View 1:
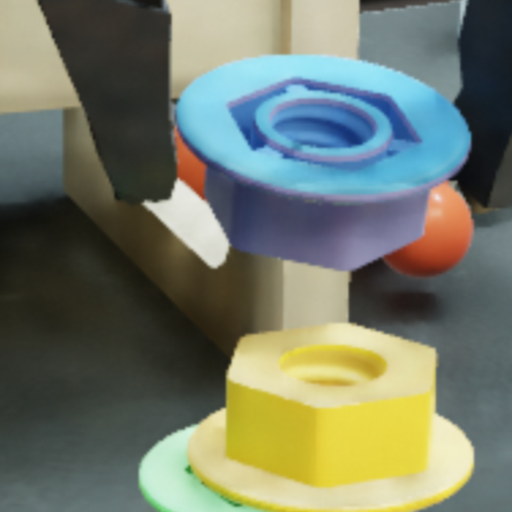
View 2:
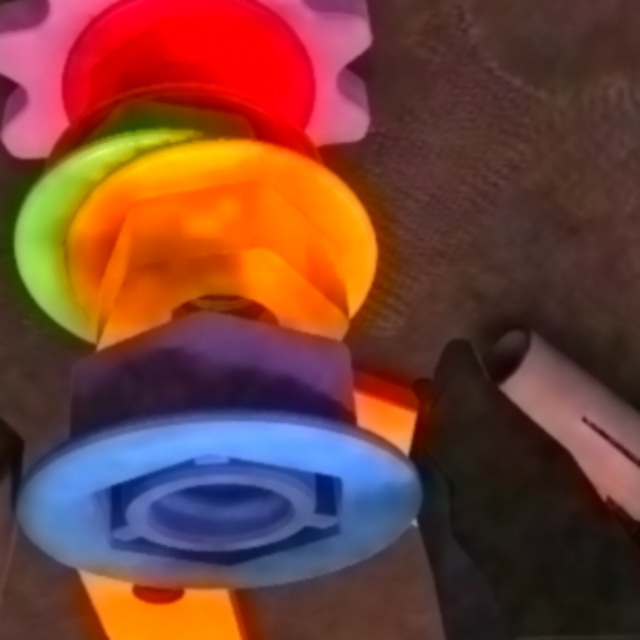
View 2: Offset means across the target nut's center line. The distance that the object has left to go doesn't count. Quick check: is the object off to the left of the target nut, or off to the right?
It's off to the left.
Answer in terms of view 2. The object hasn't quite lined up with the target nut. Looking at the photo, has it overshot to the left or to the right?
It has overshot to the left.
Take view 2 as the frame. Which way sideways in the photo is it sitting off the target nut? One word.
left
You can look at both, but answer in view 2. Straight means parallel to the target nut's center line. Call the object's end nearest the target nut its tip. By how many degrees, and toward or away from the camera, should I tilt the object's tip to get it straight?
11.2 degrees, away from the camera.
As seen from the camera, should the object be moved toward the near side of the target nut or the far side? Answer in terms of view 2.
far
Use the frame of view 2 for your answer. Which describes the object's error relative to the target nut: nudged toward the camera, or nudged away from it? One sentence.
It's nudged toward the camera.
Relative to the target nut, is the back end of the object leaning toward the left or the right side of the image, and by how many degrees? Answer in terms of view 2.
Toward the right side, 1.7 degrees
